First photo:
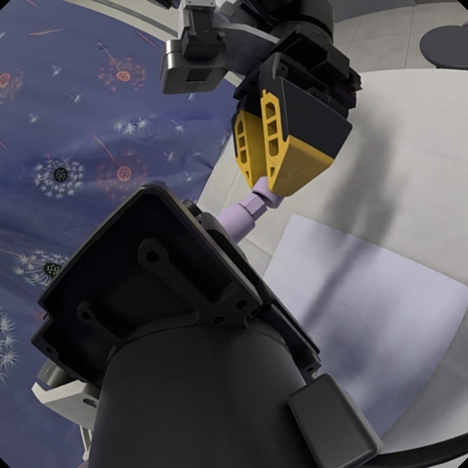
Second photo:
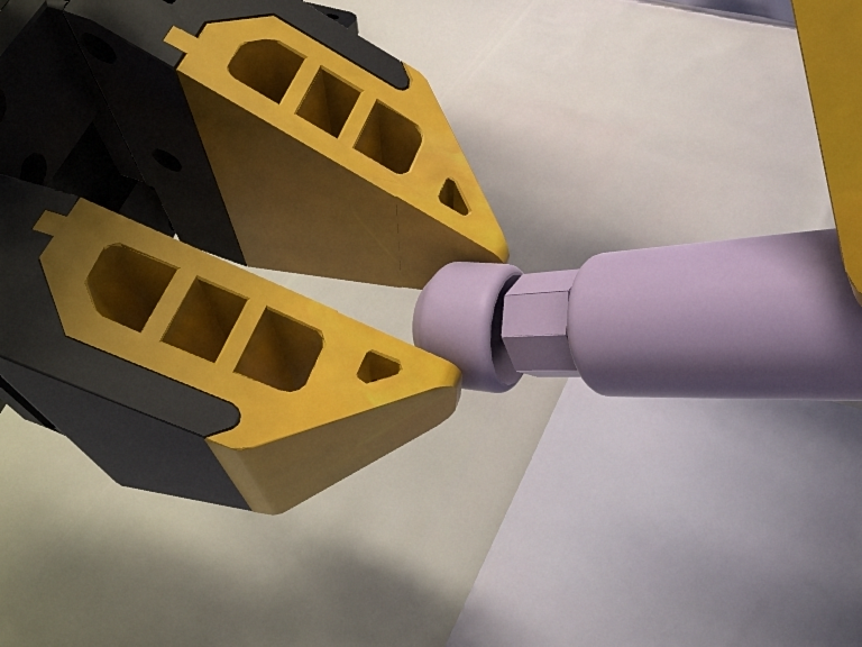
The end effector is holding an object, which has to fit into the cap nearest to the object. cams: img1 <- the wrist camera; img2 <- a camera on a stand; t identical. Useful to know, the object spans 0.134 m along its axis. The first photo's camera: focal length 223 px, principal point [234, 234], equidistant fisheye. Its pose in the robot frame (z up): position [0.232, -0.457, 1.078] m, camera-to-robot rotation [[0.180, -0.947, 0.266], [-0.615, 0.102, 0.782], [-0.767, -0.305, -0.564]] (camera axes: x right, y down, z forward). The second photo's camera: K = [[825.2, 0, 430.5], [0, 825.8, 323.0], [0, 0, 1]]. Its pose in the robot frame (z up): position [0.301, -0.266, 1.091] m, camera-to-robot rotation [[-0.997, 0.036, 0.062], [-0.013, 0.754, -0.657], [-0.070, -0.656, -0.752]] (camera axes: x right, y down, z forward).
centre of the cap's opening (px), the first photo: [263, 200]
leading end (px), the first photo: [258, 202]
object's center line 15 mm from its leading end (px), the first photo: [242, 216]
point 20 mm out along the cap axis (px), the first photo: [247, 223]
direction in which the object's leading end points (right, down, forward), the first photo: [0.72, -0.67, 0.18]
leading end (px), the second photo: [530, 326]
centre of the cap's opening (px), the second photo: [513, 329]
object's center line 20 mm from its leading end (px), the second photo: [646, 320]
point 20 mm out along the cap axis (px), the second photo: [633, 340]
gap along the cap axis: 4 mm
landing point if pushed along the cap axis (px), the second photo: [509, 324]
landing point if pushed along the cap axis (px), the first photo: [261, 198]
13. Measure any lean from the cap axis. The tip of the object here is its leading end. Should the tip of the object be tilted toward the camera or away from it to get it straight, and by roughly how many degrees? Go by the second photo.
Toward the camera, 11°
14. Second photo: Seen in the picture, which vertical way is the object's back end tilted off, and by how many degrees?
Up, 7°
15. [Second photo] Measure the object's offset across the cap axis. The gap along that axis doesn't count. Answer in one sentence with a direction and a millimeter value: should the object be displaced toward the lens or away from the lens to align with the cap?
It should be displaced 2 mm away from the lens.
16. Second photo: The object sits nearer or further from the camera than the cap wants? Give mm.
Nearer, 2 mm.
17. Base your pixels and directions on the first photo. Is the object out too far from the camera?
No
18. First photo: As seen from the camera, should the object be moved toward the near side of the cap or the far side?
far
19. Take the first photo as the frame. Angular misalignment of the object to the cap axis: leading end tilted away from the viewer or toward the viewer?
away
